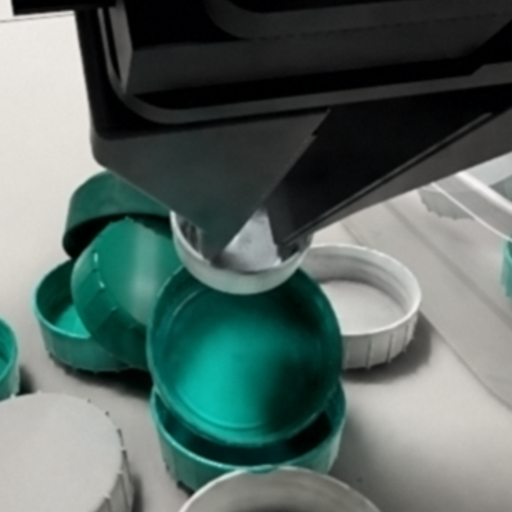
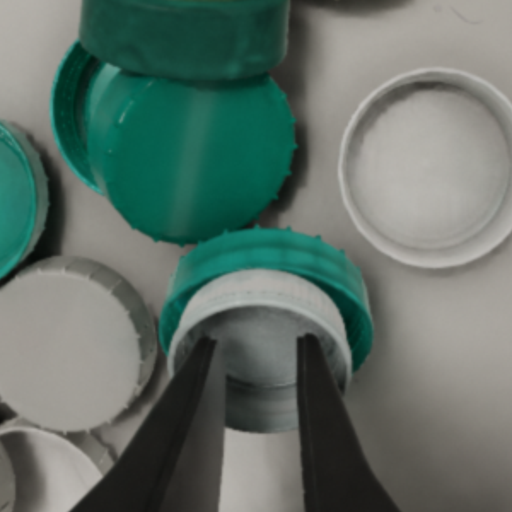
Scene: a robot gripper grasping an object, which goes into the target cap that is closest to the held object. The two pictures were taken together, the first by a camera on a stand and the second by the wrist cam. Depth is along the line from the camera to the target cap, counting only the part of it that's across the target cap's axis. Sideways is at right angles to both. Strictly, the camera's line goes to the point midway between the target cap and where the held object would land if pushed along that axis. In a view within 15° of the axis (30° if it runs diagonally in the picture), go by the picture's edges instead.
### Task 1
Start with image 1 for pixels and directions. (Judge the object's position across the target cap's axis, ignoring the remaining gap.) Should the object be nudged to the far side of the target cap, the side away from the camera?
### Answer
No
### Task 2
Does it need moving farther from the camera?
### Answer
No.
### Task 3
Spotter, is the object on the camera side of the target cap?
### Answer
No
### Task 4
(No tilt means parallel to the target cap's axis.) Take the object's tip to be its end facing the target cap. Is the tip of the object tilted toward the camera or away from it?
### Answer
toward
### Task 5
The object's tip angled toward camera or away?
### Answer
toward
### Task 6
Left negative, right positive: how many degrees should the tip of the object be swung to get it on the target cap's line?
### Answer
-7°
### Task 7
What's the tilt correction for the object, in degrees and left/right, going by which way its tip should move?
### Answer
7° left
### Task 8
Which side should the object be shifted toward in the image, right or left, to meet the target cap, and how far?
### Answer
Right, 9.9 mm
